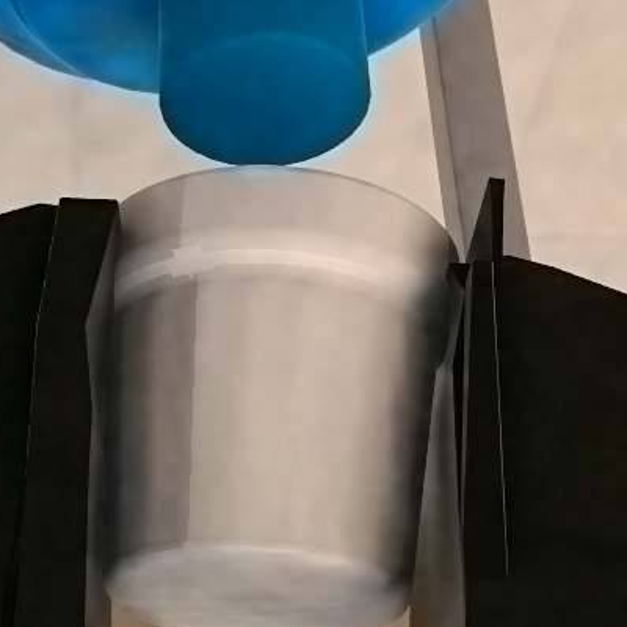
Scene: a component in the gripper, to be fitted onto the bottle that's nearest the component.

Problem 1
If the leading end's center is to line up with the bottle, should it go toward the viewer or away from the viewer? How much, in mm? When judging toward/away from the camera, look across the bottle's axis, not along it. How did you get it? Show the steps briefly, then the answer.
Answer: Leading end at (275, 259), bottle at (265, 106)
Gap along the axis ≈ 13.3 mm
Pushed straight on, it lands at (266, 107)
Its miss has a component of 0.7 px away from the viewer
Scale that way ≈ 8.8 px/mm
Offset = 0.7 / 8.8 = 0.1 mm
=> toward, 0.1 mm
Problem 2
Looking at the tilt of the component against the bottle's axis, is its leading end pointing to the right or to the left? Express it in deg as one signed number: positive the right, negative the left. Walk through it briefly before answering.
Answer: Leading end at (275, 259)
20 mm back along its center line: (259, 540)
If it were straight, that would be at (291, 529)
The difference has a component of 33.5 px to the left
At about 16.23 px/mm, that's 33.5 / 16.23 = 2.1 mm
Its back end leans asin(2.1 / 20) = 6° that way, so its leading end points to the right
=> 6
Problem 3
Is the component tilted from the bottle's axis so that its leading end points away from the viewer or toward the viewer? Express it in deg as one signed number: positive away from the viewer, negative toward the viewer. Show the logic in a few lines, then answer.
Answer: Leading end at (275, 259)
20 mm back along its center line: (259, 540)
If it were straight, that would be at (291, 529)
The difference has a component of 11.5 px away from the viewer
At about 6.78 px/mm, that's 11.5 / 6.78 = 1.7 mm
Its back end leans asin(1.7 / 20) = 5° that way, so its leading end points toward the viewer
=> -5
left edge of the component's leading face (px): (94, 253)
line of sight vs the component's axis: 61 deg
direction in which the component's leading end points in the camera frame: [0.07, -0.88, 0.47]
